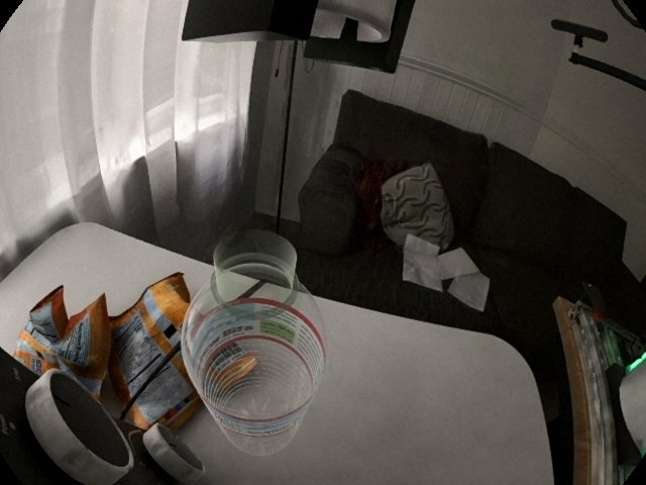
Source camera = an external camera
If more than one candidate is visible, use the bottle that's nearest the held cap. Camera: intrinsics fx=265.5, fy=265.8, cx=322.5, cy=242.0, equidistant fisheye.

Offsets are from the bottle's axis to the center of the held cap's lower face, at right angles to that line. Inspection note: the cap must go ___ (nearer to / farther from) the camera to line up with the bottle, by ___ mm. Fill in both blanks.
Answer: Farther from, 6 mm
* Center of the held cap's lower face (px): (313, 25)
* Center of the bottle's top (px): (254, 280)
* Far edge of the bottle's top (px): (257, 251)
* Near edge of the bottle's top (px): (251, 317)
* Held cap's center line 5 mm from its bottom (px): (318, 1)
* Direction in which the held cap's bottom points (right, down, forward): [-0.17, 0.80, 0.57]
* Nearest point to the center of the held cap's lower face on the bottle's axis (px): (276, 25)
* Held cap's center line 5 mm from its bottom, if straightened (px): (318, 1)
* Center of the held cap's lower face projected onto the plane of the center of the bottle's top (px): (277, 295)
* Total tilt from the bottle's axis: 1.3°
